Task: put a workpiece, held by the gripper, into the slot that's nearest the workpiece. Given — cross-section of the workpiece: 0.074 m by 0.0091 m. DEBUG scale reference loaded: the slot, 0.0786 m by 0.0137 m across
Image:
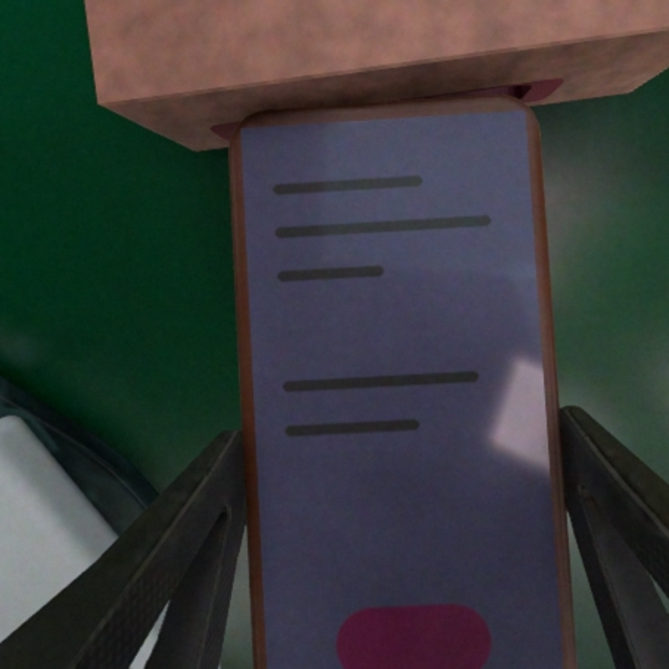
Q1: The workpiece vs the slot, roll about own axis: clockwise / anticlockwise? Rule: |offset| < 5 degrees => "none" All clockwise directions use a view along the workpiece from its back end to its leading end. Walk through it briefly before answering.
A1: Across its leading end, its midline runs from x=250, y=113 to x=513, y=96
Matched to the slot, that would run from x=250, y=113 to x=513, y=97
So it's rolled about 0°
=> none
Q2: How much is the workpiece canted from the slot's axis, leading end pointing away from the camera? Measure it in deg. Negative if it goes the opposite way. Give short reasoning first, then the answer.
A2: If it were straight, the workpiece would be seen about 70° from end-on
It's seen about 69° from end-on
Its back end leans 70 - 69 = 1° nearer to the camera, so its leading end points further from the camera
=> 1
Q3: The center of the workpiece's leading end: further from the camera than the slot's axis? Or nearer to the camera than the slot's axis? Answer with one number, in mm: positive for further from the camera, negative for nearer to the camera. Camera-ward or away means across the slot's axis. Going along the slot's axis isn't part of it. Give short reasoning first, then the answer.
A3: Leading end at x=381, y=105, slot at x=386, y=112
Gap along the axis ≈ 2.9 mm
Pushed straight in, it lands at x=380, y=93
Its miss has a component of 19.3 px nearer to the camera
Scale that way ≈ 1.37 px/mm
Offset = 19.3 / 1.37 = 14.1 mm
=> -14.1
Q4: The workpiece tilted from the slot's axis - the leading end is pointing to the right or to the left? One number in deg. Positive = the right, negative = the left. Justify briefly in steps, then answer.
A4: Leading end at x=381, y=105
50 mm back along its center line: x=393, y=311
If it were straight, that would be at x=408, y=309
The difference has a component of 15.3 px to the left
At about 4.15 px/mm, that's 15.3 / 4.15 = 3.7 mm
Its back end leans asin(3.7 / 50) = 4° that way, so its leading end points to the right
=> 4
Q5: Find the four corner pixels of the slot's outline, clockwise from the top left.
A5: x=237, y=123, x=535, y=83, x=519, y=102, x=255, y=137
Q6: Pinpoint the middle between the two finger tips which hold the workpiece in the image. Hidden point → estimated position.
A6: x=400, y=433
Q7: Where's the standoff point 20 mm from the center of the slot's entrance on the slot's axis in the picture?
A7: x=396, y=183
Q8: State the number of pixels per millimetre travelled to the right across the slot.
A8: 3.6
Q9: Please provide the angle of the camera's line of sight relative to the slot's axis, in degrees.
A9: 71 degrees
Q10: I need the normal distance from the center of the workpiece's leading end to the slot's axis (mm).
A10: 14.2 mm
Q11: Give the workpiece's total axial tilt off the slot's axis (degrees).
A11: 4 degrees
